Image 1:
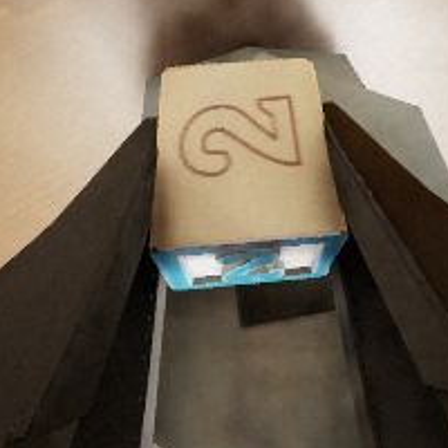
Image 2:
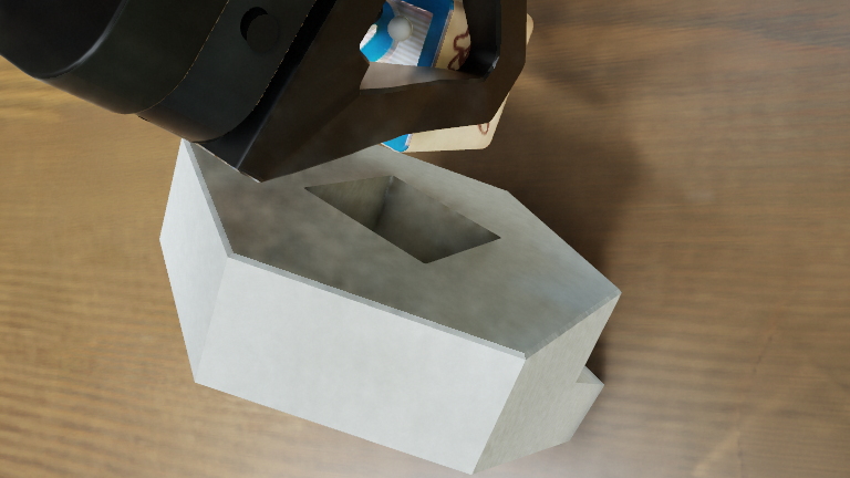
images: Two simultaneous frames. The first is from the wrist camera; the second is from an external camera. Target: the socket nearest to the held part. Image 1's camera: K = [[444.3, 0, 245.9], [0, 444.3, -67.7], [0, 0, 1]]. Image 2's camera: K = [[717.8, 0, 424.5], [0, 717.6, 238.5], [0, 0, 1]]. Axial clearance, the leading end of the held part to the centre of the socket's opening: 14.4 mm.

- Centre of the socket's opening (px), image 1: (296, 228)
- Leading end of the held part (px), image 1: (244, 197)
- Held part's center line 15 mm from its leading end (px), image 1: (243, 171)
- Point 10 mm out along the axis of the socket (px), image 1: (300, 215)
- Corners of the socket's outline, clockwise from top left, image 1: (223, 168), (341, 150), (385, 300), (239, 328)
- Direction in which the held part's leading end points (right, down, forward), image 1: [0.00, 0.74, 0.68]
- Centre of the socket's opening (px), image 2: (406, 213)
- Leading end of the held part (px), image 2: (395, 125)
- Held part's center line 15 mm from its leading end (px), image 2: (417, 56)
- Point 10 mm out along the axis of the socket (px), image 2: (422, 170)
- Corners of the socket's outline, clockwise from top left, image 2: (302, 187), (392, 175), (502, 237), (425, 264)
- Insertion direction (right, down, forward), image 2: [-0.33, 0.87, 0.37]
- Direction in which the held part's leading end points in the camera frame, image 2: [-0.31, 0.87, 0.37]
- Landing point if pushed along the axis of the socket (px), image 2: (374, 186)
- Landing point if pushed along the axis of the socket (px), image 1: (243, 218)
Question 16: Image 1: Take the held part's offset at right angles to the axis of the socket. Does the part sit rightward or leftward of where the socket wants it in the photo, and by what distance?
Leftward, 12.6 mm
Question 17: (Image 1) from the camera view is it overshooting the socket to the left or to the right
to the left
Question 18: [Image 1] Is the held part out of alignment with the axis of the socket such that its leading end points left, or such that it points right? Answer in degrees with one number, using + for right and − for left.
1
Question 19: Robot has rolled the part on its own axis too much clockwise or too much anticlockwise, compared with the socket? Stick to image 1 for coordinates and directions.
clockwise
